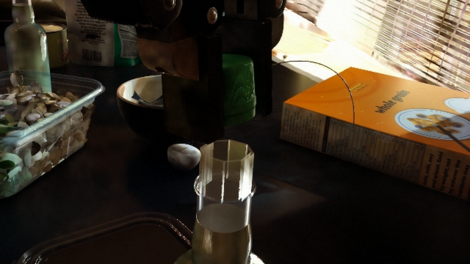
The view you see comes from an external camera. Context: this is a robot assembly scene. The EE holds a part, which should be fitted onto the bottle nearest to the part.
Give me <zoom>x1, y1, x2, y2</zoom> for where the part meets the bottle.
<zoom>180, 70, 290, 180</zoom>
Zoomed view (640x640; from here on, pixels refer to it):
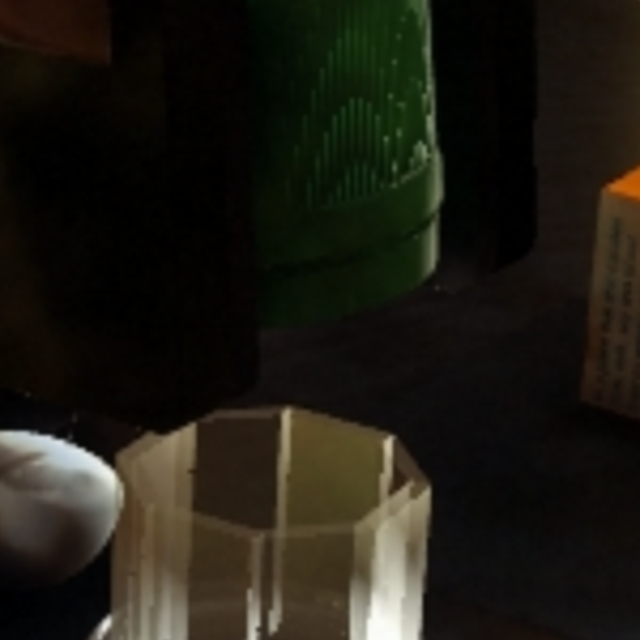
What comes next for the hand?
Tilt the part's rear end 7° right and 3° toward the camera, pivoting on its lower end. Move the part 0.0024 m right and 0.0025 m toward the camera. Then push it straight on.
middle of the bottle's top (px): (273,469)
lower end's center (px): (245,268)
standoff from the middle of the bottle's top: 0.0131 m
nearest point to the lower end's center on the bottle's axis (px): (283,284)
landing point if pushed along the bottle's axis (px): (236,451)
